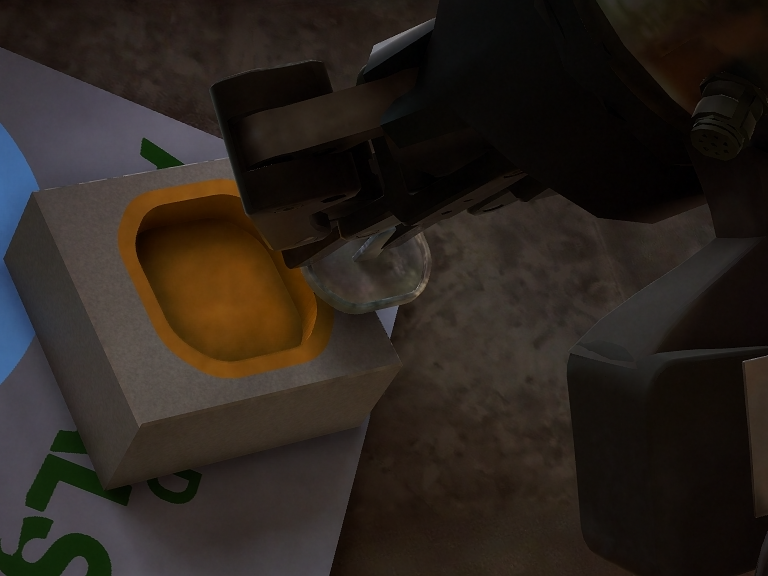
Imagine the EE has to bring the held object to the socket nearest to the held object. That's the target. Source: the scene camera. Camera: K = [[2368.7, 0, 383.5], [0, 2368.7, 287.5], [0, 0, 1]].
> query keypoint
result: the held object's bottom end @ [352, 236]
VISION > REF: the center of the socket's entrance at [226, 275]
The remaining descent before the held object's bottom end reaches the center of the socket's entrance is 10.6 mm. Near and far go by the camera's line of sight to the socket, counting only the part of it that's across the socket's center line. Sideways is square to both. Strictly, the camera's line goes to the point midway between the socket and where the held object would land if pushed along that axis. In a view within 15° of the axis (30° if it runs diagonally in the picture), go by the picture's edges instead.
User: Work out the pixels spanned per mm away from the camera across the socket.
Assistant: 3.3

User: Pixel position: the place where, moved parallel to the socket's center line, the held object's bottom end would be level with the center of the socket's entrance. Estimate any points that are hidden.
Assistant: [336, 261]

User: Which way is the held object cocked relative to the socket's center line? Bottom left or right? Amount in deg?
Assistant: 5° left

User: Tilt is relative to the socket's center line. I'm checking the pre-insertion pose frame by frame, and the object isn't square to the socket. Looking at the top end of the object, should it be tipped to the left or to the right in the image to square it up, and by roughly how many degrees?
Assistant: To the left, about 5°

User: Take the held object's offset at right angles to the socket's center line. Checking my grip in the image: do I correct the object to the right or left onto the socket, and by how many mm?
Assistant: Left, 20.8 mm

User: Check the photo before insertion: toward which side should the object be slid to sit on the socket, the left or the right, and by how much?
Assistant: The left, 20.8 mm

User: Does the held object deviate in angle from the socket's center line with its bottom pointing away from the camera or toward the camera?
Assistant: Away

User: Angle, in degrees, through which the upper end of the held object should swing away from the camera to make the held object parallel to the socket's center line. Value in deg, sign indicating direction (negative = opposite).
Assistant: 5

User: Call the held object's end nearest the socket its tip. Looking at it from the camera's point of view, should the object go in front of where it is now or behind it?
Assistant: front
